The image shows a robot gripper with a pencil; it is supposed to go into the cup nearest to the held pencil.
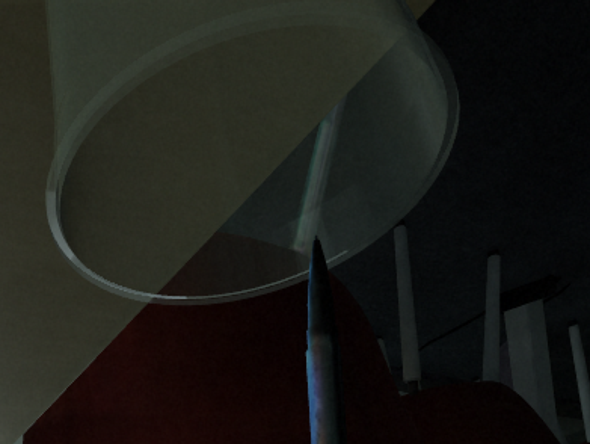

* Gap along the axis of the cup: 2.4 mm
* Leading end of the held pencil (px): (316, 235)
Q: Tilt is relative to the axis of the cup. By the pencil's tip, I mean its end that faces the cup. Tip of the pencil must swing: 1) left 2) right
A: 1
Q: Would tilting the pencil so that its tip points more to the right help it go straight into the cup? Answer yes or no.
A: no
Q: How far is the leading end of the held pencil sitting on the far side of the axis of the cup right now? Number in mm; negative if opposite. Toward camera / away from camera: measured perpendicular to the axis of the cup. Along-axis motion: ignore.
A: 21.3
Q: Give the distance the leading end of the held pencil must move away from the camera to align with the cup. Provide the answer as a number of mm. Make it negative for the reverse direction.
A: -21.3
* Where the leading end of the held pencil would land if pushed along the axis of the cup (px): (313, 227)
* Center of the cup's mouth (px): (250, 195)
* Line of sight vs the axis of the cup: 55°
